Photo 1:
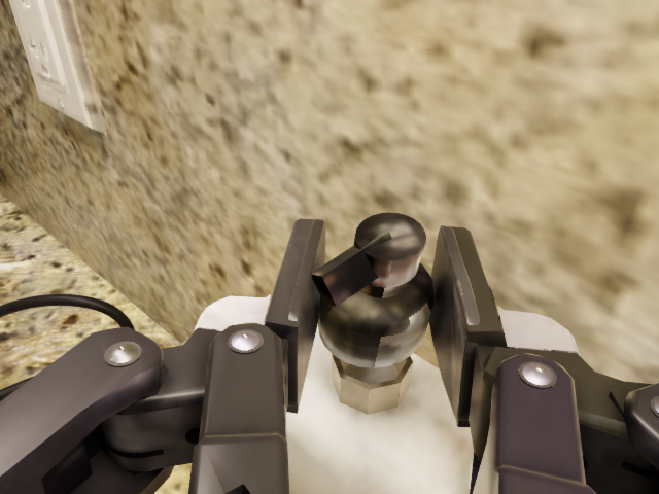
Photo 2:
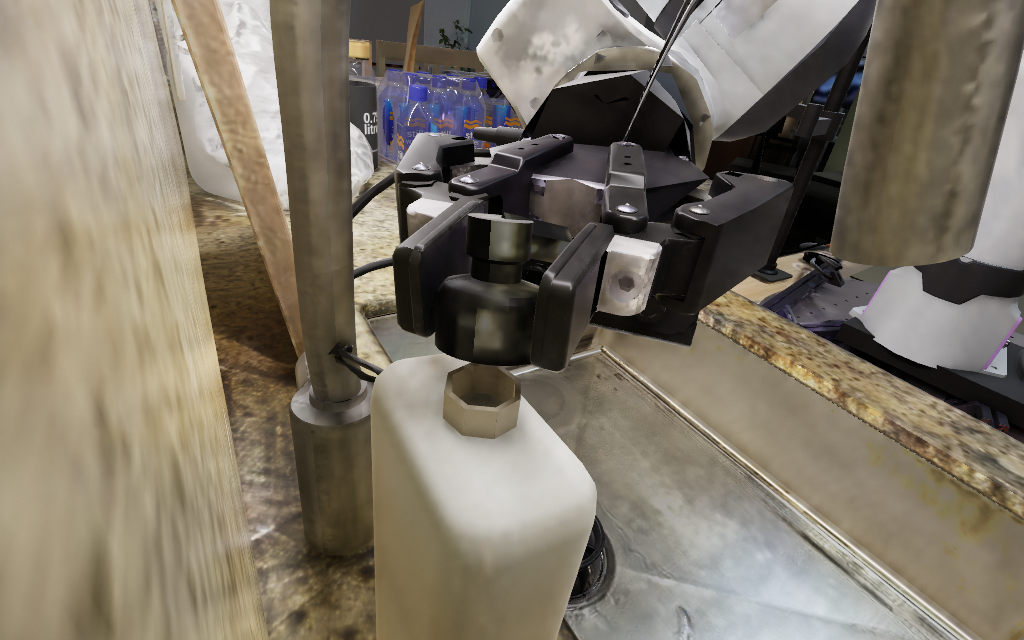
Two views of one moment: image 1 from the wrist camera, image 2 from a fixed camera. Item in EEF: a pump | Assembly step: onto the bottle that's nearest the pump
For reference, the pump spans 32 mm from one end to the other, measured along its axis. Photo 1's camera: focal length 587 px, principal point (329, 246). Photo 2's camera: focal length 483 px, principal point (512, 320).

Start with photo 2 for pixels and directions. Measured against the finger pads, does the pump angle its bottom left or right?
Right
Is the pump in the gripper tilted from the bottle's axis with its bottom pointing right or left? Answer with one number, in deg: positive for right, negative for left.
1
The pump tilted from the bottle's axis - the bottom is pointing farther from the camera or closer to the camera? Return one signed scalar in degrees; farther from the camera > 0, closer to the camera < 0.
-12
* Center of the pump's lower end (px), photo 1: (372, 325)
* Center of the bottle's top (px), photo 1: (372, 358)
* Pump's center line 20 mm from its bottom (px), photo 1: (383, 269)
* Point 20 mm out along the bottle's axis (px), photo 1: (375, 296)
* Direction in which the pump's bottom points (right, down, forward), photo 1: [-0.07, 0.68, 0.73]
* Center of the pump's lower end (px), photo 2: (489, 348)
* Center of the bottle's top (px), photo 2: (483, 385)
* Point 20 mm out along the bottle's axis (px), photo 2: (491, 315)
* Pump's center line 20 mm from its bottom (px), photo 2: (496, 264)
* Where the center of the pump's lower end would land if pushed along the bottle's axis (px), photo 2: (485, 385)
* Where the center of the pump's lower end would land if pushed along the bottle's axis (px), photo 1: (370, 358)
